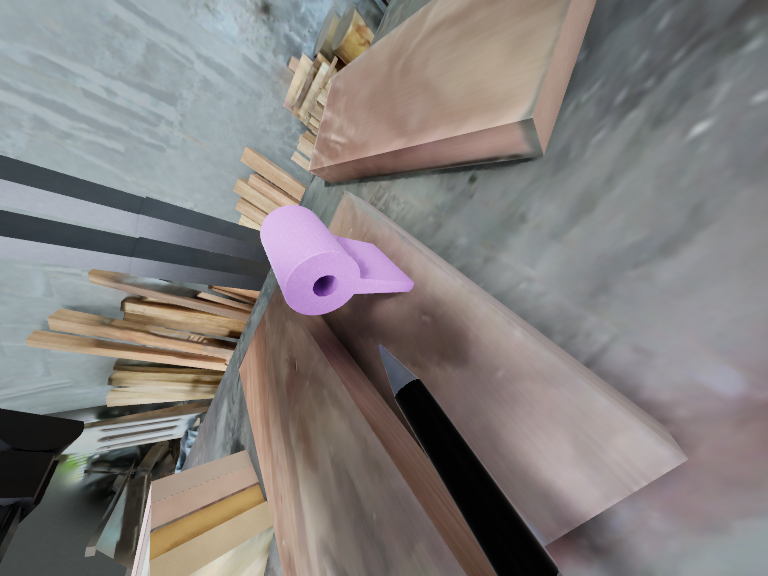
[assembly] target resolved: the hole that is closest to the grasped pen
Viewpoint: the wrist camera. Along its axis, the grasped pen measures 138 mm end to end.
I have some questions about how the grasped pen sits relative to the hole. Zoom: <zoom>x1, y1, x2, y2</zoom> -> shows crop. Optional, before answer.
<zoom>260, 240, 500, 480</zoom>
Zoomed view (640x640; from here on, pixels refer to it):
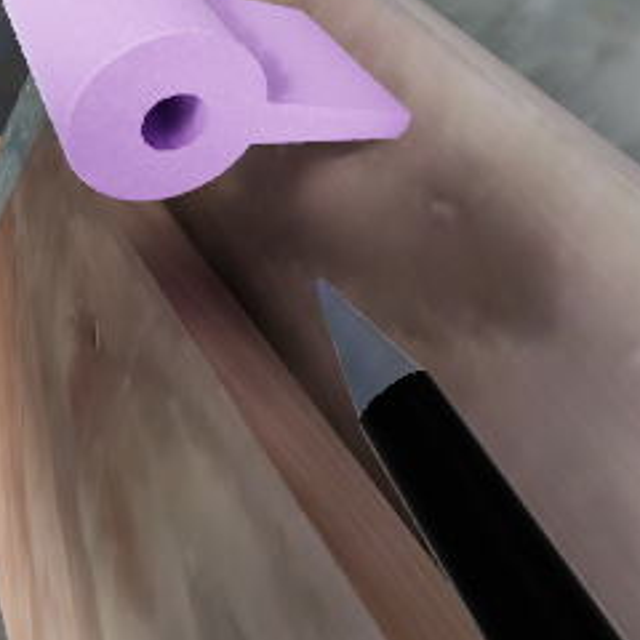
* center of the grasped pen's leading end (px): [317, 281]
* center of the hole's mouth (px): [175, 123]
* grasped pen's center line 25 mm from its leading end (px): [480, 529]
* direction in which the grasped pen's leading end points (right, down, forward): [-0.49, -0.56, 0.66]
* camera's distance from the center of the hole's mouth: 7.8 cm
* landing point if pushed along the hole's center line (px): [205, 118]
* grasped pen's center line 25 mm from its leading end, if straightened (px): [486, 527]
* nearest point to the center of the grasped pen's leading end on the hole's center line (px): [283, 293]
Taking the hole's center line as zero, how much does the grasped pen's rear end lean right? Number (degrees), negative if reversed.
-1.2
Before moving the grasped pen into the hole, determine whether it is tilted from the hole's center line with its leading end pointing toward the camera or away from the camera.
away
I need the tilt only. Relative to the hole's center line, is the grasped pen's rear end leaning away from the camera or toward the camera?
toward
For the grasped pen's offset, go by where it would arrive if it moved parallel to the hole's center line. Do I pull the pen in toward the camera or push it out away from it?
Pull it in toward the camera, 2.1 mm.
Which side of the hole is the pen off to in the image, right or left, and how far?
Right, 3.5 mm
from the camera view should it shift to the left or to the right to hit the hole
to the left
